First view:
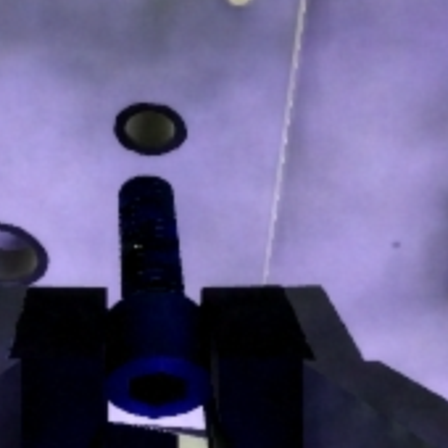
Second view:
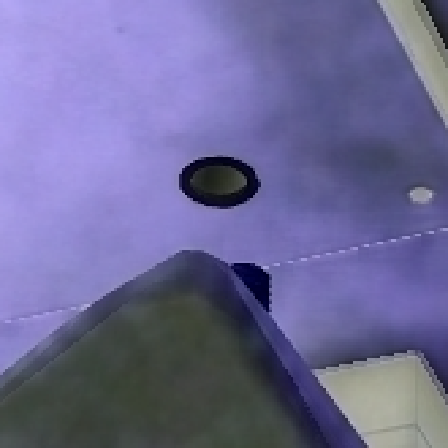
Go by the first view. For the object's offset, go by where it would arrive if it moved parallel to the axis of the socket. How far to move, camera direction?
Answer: 5.3 mm away from the camera.
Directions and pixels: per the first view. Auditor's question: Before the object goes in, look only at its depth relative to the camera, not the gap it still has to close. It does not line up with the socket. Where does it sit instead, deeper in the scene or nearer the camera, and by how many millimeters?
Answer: Nearer the camera, 5.3 mm
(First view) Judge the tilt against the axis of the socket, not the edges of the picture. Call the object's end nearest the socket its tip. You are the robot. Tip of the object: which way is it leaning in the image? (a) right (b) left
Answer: b
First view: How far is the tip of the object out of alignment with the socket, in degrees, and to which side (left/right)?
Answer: 5 degrees, left
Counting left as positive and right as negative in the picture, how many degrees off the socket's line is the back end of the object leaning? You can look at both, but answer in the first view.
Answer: -5°
